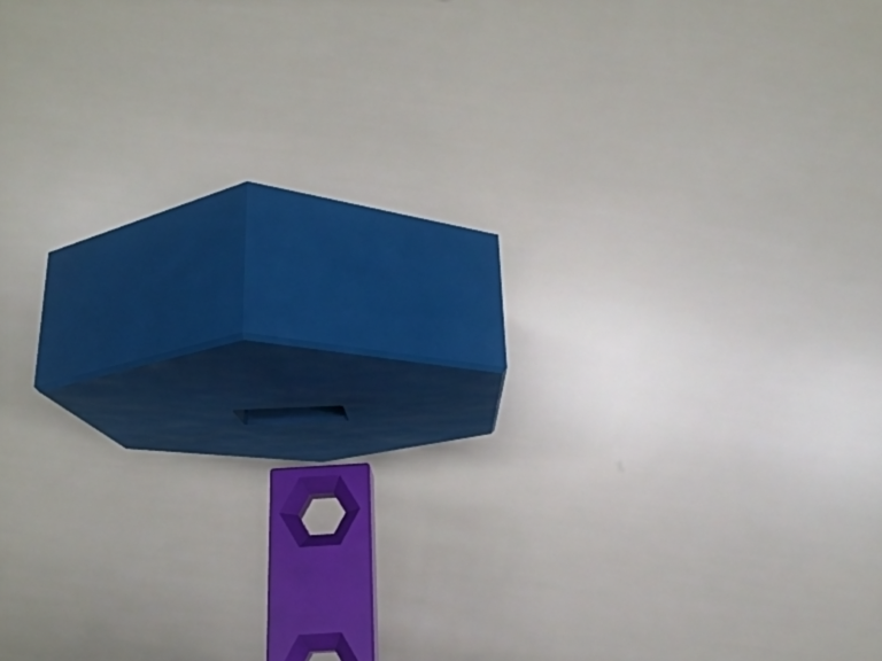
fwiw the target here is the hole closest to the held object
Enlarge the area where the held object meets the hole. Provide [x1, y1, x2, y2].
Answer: [110, 201, 570, 661]
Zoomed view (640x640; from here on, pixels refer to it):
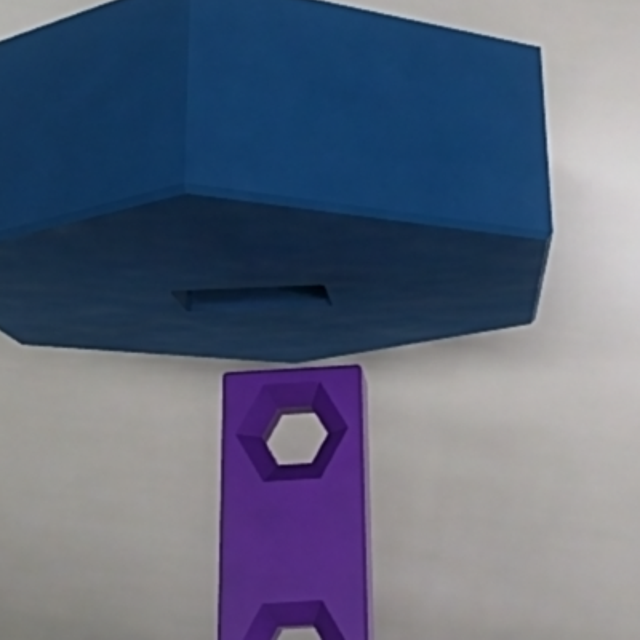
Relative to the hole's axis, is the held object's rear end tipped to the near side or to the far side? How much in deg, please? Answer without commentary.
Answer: 4 degrees to the near side
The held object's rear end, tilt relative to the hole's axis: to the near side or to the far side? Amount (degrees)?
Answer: 4 degrees to the near side
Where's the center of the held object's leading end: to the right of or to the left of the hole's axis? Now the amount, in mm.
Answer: 3.9 mm right
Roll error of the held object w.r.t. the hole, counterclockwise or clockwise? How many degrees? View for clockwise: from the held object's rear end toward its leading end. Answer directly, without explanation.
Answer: 1 degree counterclockwise
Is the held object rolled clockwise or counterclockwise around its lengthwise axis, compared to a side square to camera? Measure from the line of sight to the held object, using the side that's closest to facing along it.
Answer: counterclockwise
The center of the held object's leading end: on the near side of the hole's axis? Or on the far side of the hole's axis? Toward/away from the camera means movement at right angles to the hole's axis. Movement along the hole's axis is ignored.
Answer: near side
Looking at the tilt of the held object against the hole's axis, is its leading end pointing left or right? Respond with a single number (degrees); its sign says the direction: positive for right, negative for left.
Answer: 0
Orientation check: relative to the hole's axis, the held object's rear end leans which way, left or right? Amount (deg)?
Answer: 0 degrees
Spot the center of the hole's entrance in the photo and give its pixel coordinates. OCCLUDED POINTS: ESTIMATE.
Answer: [253, 298]
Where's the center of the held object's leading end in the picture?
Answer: [296, 376]
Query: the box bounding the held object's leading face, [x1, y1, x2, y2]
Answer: [222, 363, 367, 389]
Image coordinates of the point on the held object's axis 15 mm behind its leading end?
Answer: [297, 551]
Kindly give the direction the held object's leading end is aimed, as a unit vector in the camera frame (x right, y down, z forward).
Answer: [-0.05, -0.91, 0.40]
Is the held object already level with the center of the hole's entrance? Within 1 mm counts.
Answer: no
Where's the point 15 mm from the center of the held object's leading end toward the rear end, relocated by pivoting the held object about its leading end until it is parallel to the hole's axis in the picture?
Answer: [296, 552]
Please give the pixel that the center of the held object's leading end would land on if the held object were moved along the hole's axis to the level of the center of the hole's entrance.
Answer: [296, 280]
